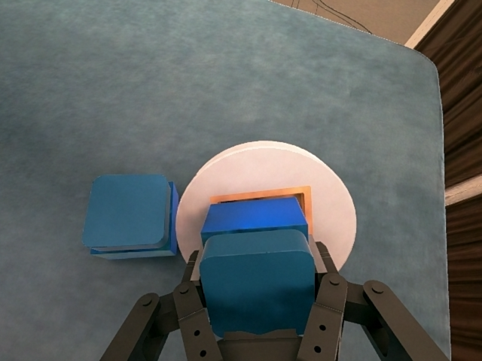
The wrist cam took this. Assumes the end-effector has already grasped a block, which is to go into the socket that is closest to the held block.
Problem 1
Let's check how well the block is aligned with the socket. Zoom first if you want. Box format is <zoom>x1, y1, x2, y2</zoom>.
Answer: <zoom>170, 100, 380, 310</zoom>
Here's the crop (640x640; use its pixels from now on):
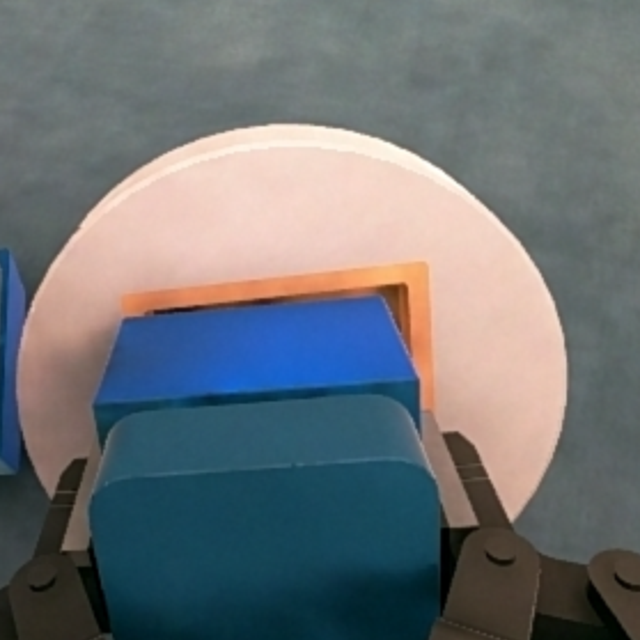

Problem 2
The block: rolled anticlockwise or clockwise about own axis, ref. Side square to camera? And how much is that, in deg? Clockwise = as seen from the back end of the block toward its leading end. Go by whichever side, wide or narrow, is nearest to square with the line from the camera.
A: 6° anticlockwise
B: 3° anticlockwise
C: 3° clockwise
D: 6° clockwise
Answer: B

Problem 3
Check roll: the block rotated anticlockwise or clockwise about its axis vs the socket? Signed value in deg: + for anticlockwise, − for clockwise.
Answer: -1

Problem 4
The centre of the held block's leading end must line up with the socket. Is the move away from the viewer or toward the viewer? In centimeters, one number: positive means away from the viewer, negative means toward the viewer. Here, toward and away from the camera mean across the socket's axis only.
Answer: -0.04
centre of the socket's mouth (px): (287, 411)
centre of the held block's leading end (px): (262, 418)
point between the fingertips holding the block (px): (264, 456)
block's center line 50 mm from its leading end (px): (269, 573)
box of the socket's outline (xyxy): [142, 282, 419, 524]
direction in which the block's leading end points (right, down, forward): [0.03, -0.35, 0.94]
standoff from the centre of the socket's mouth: 0.18 cm
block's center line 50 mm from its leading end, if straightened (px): (268, 569)
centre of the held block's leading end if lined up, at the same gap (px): (287, 415)
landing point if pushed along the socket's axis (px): (262, 414)
